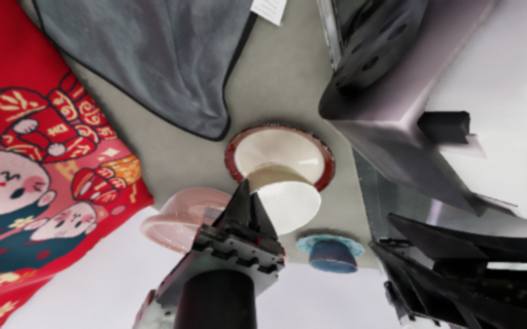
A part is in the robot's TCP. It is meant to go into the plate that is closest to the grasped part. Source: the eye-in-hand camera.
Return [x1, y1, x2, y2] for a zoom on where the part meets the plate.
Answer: [150, 30, 390, 270]
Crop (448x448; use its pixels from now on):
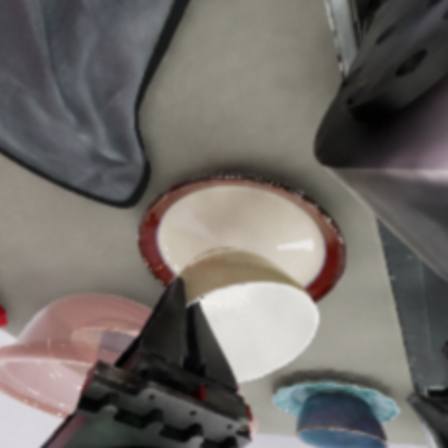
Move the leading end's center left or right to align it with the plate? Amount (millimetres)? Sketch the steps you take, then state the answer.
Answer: Leading end at (220, 278), plate at (236, 263)
Gap along the axis ≈ 38.7 mm
Pushed straight in, it lands at (226, 246)
Its miss has a component of 12.4 px left
Scale that way ≈ 1.02 px/mm
Offset = 12.4 / 1.02 = 12.2 mm
Final answer: right, 12.2 mm
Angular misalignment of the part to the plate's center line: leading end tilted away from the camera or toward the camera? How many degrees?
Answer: away, 10°
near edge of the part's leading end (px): (223, 246)
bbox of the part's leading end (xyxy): [179, 246, 259, 305]
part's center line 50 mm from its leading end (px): (234, 324)
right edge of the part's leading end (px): (258, 276)
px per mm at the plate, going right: 1.0
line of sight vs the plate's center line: 49°
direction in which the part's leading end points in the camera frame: [-0.18, -0.63, 0.76]
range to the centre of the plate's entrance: 30.9 cm
